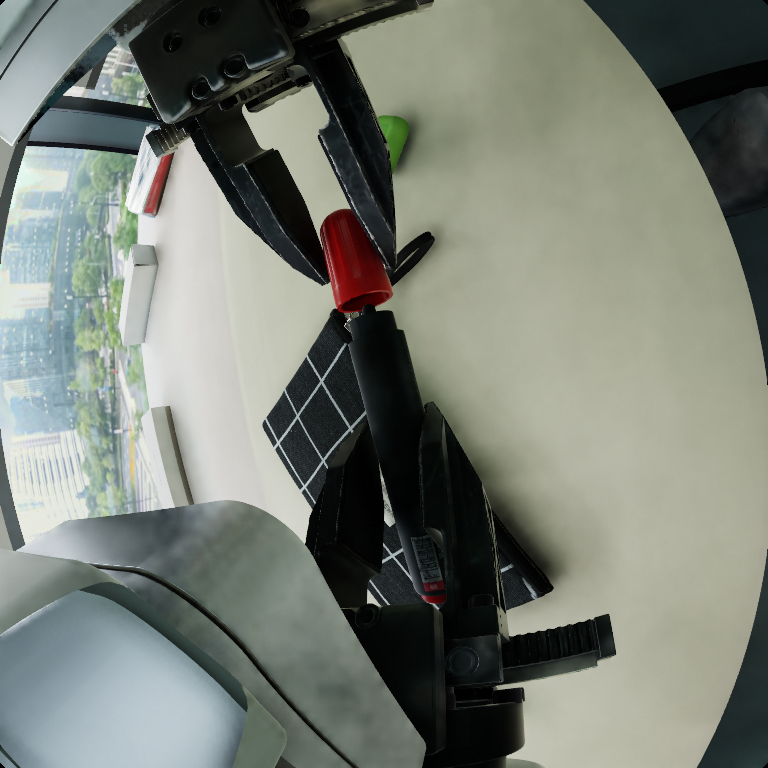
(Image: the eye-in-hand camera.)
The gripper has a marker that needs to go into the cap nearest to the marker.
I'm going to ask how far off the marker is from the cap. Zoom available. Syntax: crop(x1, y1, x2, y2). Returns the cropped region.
crop(260, 230, 480, 450)
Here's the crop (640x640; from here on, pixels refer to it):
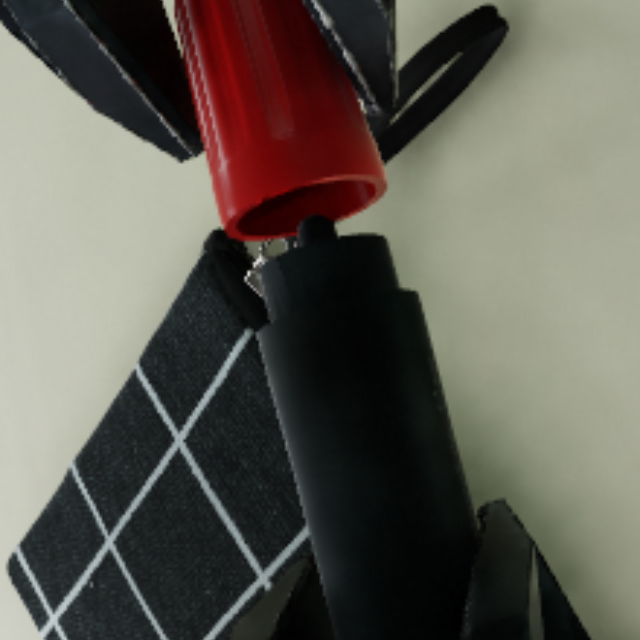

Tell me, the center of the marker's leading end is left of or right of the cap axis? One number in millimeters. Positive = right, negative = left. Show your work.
Leading end at [311, 214], cap at [306, 209]
Gap along the axis ≈ 0.4 mm
Pushed straight in, it lands at [310, 211]
Its miss has a component of 3.5 px right
Scale that way ≈ 8.72 px/mm
Offset = 3.5 / 8.72 = 0.4 mm
=> 0.4

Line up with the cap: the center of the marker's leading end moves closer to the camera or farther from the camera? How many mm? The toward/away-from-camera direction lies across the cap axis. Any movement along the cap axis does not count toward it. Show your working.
Leading end at [311, 214], cap at [306, 209]
Gap along the axis ≈ 0.4 mm
Pushed straight in, it lands at [310, 211]
Its miss has a component of 4.1 px farther from the camera
Scale that way ≈ 2.49 px/mm
Offset = 4.1 / 2.49 = 1.6 mm
=> 1.6 mm closer

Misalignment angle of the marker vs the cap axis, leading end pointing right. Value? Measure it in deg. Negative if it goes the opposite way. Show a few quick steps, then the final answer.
Leading end at [311, 214]
30 mm back along its center line: [377, 466]
If it were straight, that would be at [384, 464]
The difference has a component of 7.1 px left
At about 8.94 px/mm, that's 7.1 / 8.94 = 0.8 mm
Its rear end leans asin(0.8 / 30) = 2° that way, so its leading end points right
=> 2
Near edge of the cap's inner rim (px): [300, 187]
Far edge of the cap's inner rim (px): [312, 228]
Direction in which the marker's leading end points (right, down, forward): [-0.25, -0.97, 0.05]
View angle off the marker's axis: 74 degrees
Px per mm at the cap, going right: 8.8
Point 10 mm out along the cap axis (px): [330, 290]
